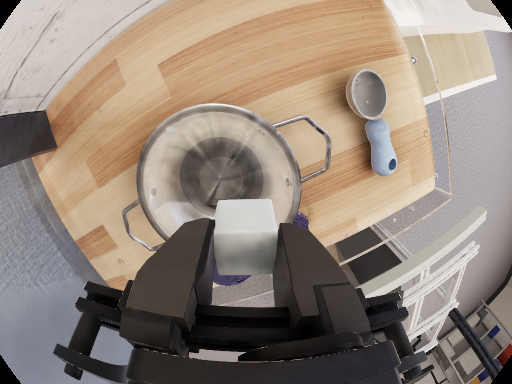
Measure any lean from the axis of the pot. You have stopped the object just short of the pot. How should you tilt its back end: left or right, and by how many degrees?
Left, 3°

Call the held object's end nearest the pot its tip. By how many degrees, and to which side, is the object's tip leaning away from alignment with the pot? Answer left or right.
3 degrees, left

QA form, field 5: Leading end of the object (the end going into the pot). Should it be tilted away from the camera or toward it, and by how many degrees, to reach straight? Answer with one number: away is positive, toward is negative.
7°

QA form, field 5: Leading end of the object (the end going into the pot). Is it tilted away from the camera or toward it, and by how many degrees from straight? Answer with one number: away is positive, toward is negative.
-7°

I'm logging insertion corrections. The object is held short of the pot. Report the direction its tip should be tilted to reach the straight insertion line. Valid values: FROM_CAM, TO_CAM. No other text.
FROM_CAM

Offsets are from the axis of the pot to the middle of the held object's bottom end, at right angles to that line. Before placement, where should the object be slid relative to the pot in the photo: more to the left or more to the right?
It should be slid more to the left.

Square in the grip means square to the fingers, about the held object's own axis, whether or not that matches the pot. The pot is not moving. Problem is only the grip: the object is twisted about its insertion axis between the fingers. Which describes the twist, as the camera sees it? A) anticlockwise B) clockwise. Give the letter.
A

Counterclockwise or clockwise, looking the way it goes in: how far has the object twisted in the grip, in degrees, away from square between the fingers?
counterclockwise, 6 degrees

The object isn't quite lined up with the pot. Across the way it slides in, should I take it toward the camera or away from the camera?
toward

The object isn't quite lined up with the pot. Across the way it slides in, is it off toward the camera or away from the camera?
away
